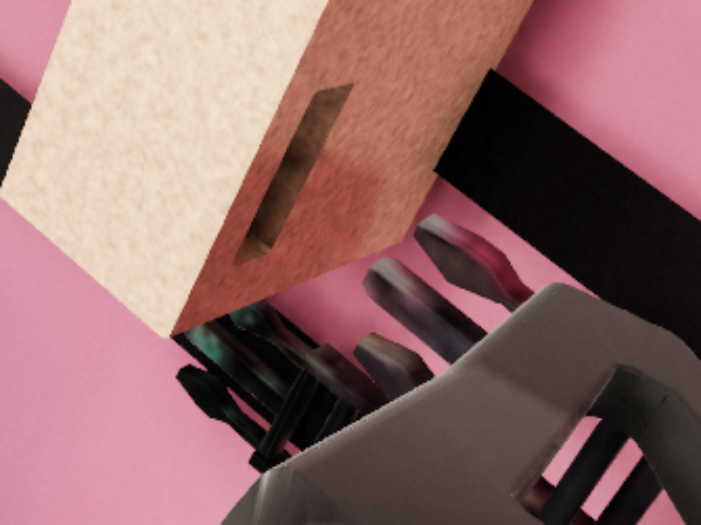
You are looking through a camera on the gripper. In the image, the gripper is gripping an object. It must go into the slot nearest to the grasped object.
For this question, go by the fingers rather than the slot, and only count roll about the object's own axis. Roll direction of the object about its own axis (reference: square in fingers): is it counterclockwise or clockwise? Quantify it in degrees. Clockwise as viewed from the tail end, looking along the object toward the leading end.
Counterclockwise, 7 degrees
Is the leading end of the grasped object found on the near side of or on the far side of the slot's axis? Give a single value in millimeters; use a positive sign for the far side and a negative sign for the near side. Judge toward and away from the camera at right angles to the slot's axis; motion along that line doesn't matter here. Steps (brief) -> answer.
Leading end at (373, 270), slot at (291, 176)
Gap along the axis ≈ 18.1 mm
Pushed straight in, it lands at (245, 167)
Its miss has a component of 41.7 px to the near side
Scale that way ≈ 3.71 px/mm
Offset = 41.7 / 3.71 = 11.2 mm
Answer: -11.2
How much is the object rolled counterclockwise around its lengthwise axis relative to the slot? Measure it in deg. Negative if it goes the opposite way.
+7
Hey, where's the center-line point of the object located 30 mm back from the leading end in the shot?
(606, 460)
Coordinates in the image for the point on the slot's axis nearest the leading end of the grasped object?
(412, 273)
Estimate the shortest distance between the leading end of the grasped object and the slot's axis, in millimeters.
11.5 mm
